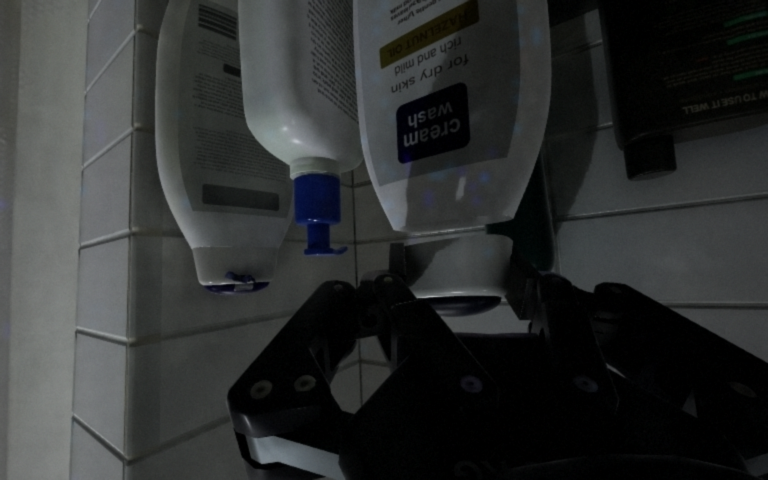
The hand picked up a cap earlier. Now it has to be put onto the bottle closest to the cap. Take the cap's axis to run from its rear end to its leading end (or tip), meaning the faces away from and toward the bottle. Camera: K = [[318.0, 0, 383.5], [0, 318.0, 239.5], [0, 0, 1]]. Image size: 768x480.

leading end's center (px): (450, 247)
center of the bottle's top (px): (449, 224)
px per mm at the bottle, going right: 2.0
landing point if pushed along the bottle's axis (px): (448, 225)
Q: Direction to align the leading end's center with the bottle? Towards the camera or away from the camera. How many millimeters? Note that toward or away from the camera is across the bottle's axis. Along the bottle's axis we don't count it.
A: Hard to tell from this view: somewhere between 6.0 mm towards and 11.0 mm away. A closer look or another angle would help.
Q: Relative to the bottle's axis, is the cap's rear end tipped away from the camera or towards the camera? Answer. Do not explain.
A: towards
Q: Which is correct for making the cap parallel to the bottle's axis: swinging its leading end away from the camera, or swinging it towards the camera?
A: towards
